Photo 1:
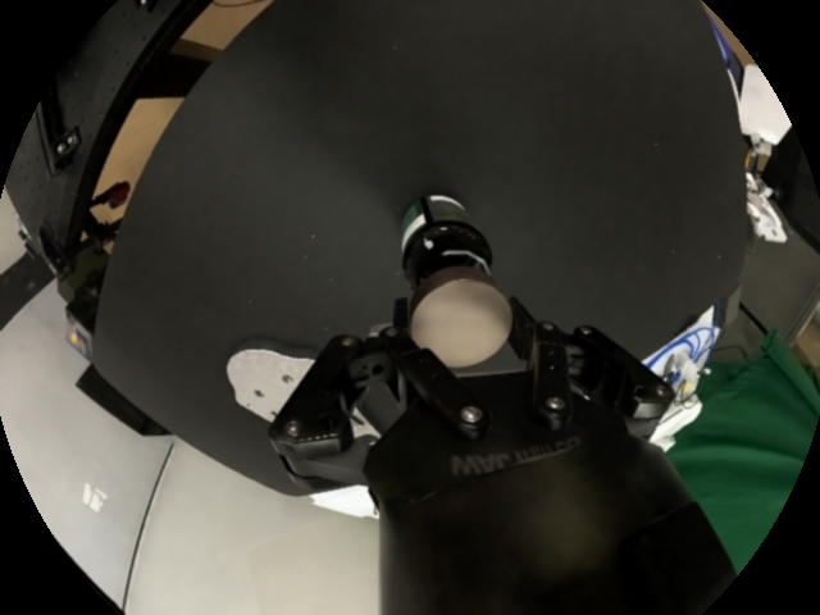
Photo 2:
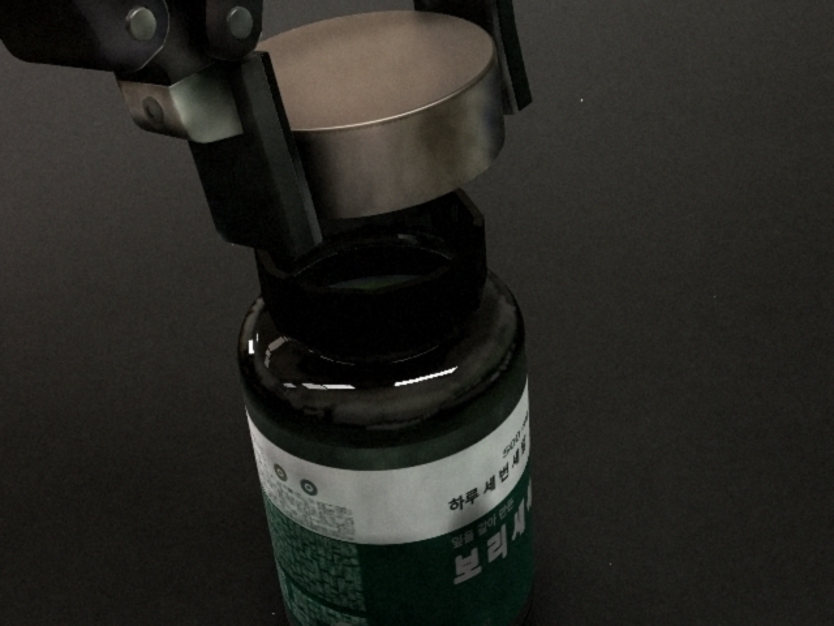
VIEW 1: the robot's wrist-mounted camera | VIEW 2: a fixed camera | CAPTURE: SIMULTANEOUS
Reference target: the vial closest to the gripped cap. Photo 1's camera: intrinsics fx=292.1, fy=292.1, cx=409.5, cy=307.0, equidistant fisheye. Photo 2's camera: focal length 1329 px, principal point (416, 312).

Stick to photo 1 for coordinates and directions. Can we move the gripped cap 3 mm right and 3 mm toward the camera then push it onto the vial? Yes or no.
No. Tilt the gripped cap's tail end 5° away from the camera, pivoting on its leading end. Then make that move, and slide it straight on.
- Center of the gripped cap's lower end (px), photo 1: (457, 310)
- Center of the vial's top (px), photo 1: (454, 285)
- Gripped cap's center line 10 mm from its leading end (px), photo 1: (460, 319)
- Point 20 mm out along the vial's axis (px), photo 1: (460, 304)
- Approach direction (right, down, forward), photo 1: [-0.03, -0.57, 0.82]
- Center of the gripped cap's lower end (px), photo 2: (368, 150)
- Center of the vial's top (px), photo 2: (368, 228)
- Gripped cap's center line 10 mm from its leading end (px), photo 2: (359, 103)
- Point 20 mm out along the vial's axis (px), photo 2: (358, 143)
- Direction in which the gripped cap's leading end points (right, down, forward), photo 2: [0.14, 0.83, 0.54]
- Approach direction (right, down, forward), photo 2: [0.08, 0.81, 0.59]
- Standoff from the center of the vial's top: 20 mm
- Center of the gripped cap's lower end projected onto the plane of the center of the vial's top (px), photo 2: (377, 237)
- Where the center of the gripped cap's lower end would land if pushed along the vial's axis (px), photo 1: (451, 291)
